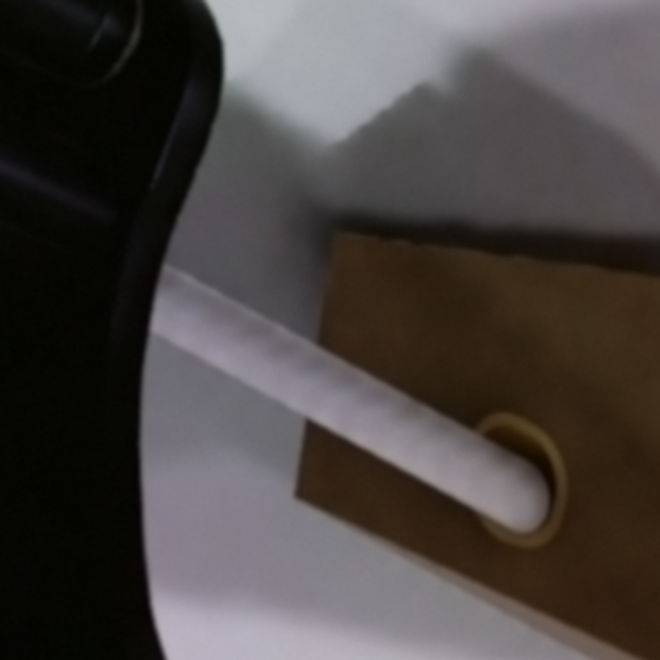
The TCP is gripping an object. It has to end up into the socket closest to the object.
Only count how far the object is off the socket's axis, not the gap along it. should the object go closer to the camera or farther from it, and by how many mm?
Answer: farther from the camera, 1.8 mm
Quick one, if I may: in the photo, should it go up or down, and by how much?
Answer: Up, 1.5 mm
